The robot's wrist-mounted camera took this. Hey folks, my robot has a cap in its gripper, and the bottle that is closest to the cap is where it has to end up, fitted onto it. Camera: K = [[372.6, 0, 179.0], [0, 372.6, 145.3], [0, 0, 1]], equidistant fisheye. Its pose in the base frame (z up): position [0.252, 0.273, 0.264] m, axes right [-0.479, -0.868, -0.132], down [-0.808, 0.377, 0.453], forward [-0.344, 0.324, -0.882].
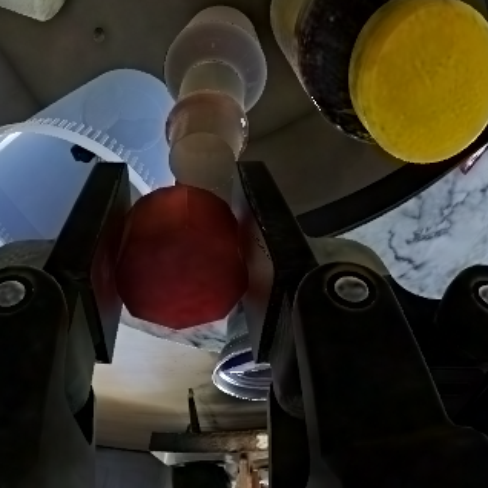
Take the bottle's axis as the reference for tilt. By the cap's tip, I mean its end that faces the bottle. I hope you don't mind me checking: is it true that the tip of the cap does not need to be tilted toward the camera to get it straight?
No
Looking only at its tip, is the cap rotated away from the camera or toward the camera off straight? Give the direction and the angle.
Away from the camera, 6°
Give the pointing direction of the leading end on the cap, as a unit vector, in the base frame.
[-0.01, 0.17, -0.99]
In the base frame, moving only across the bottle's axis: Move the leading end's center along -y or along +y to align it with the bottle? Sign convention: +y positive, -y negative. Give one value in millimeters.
-2.7
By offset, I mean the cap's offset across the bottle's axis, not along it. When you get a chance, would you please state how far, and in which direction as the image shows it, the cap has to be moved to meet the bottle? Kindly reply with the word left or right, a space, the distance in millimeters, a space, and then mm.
right 2.0 mm
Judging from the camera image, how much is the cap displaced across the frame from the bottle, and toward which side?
2.0 mm toward the left
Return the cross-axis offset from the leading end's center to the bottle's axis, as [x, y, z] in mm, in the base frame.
[0.4, -2.7, 0.0]
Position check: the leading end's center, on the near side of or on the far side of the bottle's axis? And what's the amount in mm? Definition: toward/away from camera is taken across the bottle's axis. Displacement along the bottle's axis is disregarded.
Far side, 1.9 mm
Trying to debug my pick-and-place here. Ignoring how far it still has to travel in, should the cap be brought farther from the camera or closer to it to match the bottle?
Closer
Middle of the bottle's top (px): [202, 163]
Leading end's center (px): [180, 237]
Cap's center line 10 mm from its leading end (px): [180, 269]
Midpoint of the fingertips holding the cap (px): [178, 201]
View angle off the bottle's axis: 30°
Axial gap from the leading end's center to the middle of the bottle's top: 28.3 mm
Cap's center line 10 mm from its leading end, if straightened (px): [173, 272]
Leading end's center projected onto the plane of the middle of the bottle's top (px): [193, 168]
